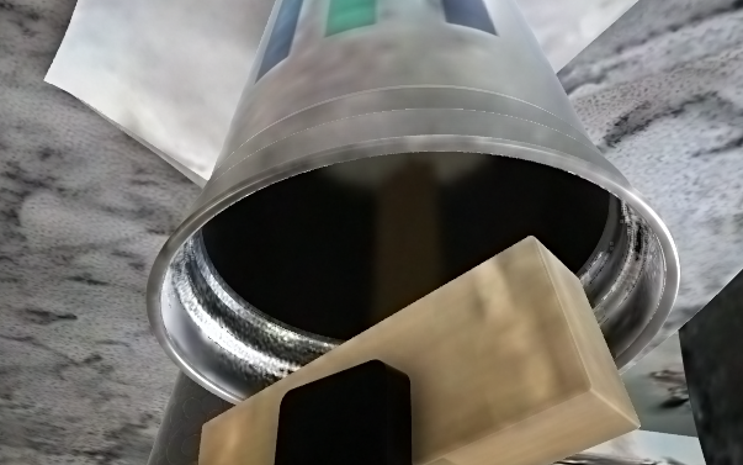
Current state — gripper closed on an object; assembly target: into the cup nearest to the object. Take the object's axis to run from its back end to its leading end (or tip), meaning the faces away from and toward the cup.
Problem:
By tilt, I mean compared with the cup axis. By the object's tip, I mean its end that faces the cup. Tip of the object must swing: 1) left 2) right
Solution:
2

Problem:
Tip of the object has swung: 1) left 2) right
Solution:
1

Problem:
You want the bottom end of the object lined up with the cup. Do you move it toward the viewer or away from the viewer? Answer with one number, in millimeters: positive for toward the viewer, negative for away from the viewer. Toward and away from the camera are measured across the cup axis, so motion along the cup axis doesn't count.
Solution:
-5.3

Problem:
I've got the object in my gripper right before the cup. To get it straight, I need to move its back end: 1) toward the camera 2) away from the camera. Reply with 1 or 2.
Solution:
2

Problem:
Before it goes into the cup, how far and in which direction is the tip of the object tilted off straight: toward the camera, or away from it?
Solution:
4° away from the camera

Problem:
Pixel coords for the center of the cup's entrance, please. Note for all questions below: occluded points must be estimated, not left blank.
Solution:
(405, 329)

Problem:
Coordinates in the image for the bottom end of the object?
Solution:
(371, 358)

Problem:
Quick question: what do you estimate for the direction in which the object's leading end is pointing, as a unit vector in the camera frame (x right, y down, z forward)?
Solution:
[-0.06, -0.67, 0.74]

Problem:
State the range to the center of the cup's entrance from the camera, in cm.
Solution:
12.6 cm

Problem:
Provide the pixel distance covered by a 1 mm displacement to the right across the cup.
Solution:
5.2

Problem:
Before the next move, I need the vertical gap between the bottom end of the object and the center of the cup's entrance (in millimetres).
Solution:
9.0

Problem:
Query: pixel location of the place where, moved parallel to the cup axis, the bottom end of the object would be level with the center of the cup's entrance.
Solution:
(371, 314)

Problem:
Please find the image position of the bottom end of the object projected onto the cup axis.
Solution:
(407, 372)

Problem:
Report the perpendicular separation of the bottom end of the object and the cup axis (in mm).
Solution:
8.3
